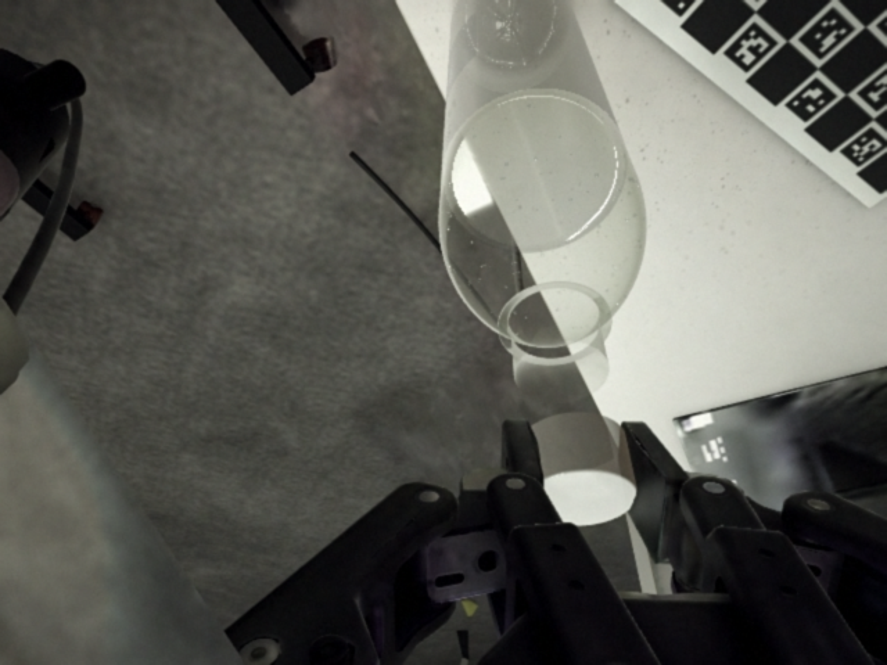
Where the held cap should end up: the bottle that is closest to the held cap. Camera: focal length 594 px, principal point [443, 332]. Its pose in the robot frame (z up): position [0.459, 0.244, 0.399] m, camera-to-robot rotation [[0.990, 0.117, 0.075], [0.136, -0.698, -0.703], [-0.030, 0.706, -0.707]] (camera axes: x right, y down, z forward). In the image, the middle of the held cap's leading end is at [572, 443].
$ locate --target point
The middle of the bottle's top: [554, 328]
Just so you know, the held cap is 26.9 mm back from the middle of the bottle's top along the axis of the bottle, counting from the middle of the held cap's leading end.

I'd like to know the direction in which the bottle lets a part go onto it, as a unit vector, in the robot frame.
[0.00, 0.00, -1.00]

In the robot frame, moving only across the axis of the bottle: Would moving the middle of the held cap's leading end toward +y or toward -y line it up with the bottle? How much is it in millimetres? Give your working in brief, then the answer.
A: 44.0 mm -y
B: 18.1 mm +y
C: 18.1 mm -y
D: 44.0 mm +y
Move to the right ≈ -0.3 mm, along [0.93, 0.36, 0.00]
Move further from the camera ≈ -19.6 mm, along [0.36, -0.93, 0.00]
y: -0.3 × 0.36 + -19.6 × -0.93 = 18.1 mm
Answer: B

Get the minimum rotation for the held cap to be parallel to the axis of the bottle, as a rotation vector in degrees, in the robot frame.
[-1, 0, 0]

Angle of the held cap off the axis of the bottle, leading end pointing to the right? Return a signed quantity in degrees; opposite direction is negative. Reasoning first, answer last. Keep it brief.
Leading end at [572, 443]
10 mm back along its center line: [576, 474]
If it were straight, that would be at [577, 474]
The difference has a component of 0.1 px to the left
At about 3.75 px/mm, that's 0.1 / 3.75 = 0.0 mm
Its tail end leans asin(0.0 / 10) = 0° that way
Answer: 0

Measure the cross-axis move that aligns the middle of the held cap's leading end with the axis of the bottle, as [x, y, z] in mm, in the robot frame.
[-7.3, 18.2, 0.0]

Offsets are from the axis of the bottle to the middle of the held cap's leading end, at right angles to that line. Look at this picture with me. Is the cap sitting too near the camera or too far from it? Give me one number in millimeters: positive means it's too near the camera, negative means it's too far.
-19.6 mm

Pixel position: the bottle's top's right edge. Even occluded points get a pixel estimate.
[612, 320]

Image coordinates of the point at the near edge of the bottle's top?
[548, 286]

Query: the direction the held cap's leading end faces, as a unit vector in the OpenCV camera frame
[0.03, -0.71, 0.70]

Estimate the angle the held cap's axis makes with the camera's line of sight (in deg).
57

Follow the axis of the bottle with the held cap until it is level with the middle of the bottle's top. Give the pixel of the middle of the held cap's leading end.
[561, 372]
